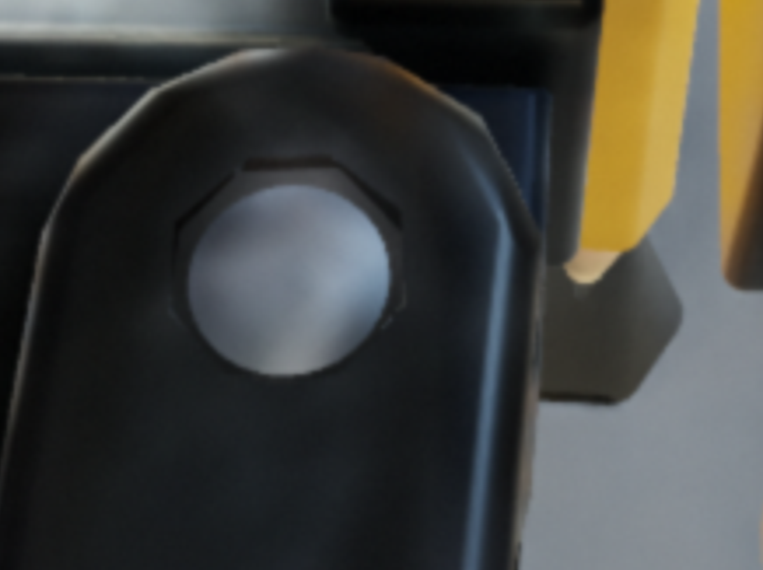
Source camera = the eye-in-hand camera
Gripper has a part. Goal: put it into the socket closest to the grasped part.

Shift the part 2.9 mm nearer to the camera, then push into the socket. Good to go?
Not yet. That move goes the wrong way. Swing the part's tail end 4 degrees nearer to the camera, pivoting on its leading end. Shift the part 2.9 mm further from the camera. Then guide it straight in.
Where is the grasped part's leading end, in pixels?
(582, 296)
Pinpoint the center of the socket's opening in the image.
(577, 308)
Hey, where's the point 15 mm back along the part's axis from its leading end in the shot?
(596, 153)
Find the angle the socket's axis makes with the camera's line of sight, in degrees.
23
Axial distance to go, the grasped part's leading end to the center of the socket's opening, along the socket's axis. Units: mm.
8.6 mm
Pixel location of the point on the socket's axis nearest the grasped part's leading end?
(583, 244)
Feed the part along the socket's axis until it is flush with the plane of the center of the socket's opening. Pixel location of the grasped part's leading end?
(576, 358)
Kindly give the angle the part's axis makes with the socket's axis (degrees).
4
